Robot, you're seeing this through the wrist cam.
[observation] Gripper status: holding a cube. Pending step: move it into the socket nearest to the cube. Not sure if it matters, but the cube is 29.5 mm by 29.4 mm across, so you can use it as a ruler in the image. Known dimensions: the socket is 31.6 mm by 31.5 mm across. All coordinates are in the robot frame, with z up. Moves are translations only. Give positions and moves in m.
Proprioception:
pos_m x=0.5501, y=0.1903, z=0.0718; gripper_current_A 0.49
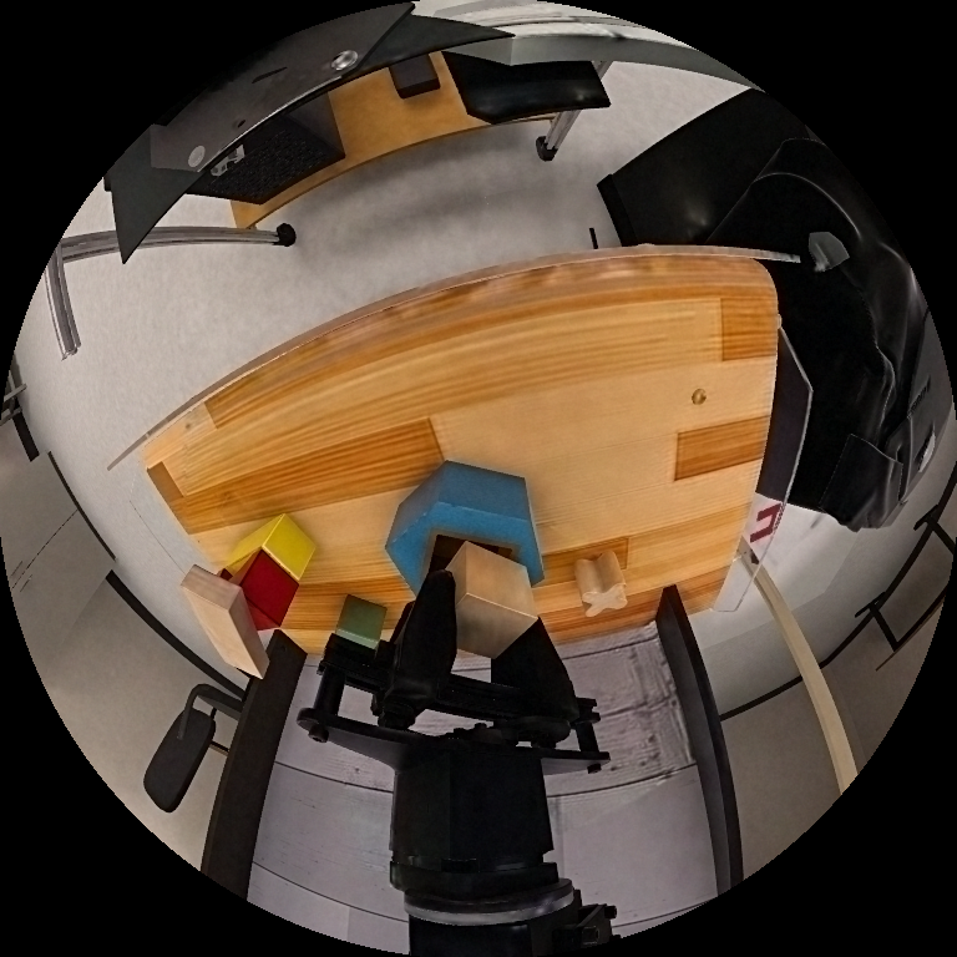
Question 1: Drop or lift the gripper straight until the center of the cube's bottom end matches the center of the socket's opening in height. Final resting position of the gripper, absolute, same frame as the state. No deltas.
x=0.5501, y=0.1903, z=0.0672
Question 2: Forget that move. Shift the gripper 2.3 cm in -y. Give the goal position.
x=0.5501, y=0.1673, z=0.0718
